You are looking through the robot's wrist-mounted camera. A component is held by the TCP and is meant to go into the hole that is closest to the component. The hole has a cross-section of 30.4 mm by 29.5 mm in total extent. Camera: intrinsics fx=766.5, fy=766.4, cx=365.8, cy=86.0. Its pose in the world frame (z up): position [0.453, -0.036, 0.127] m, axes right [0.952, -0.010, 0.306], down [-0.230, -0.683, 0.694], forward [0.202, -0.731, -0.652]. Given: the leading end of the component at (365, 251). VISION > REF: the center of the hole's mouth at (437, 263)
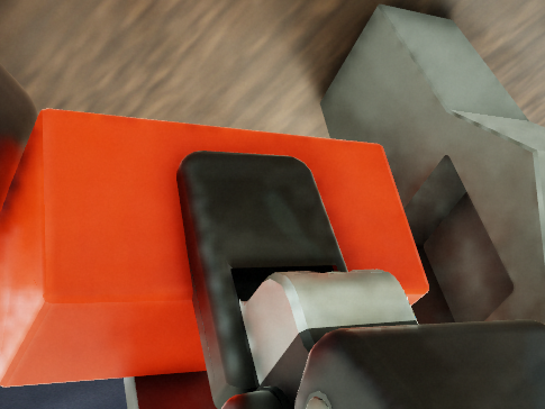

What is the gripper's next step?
Roll the component 7° anticlockwise, as seen from its rear end. Move the component 2 mm toward the bottom of the picture and 3 mm nearer to the camera. Then push it straight in.

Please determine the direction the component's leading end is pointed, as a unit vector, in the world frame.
[0.87, -0.50, -0.02]

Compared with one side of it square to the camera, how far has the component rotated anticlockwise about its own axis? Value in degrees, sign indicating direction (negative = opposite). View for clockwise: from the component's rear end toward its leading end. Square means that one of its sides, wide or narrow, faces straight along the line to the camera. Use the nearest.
+29

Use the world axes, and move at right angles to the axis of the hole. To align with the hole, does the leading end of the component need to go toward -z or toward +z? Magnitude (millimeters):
+z, 3 mm

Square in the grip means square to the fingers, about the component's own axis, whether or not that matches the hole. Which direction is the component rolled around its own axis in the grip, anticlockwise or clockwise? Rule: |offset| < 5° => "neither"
clockwise

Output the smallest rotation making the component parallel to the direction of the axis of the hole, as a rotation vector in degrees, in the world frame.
[0, -1, 1]
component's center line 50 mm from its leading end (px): (85, 248)
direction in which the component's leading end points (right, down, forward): [0.83, 0.13, 0.55]
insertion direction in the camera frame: [0.84, 0.13, 0.53]
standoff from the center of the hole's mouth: 14 mm
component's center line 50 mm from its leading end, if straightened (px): (83, 247)
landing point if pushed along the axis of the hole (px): (428, 252)
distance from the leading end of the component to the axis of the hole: 4 mm
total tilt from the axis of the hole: 1°
